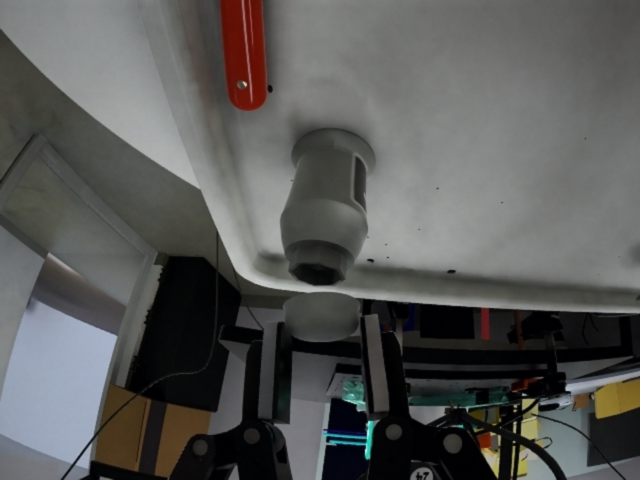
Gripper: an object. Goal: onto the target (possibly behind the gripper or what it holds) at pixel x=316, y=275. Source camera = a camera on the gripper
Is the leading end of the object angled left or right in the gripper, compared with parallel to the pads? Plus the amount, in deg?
0°

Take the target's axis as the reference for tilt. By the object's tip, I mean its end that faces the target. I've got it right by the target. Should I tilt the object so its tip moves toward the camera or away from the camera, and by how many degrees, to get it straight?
Tip toward the camera, 3°

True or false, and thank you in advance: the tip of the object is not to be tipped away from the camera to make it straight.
True
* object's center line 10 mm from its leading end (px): (322, 332)

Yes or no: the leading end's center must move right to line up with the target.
no
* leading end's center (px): (321, 308)
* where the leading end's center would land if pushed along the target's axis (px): (326, 273)
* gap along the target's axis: 15 mm
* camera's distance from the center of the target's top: 13.4 cm

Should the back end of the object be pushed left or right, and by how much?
Left, 8°
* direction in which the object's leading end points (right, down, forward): [-0.02, -0.82, 0.57]

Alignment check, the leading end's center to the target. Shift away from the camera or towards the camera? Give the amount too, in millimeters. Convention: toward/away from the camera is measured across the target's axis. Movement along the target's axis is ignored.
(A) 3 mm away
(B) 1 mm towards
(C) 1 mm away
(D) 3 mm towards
A

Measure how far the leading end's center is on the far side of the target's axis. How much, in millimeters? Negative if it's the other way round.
-3
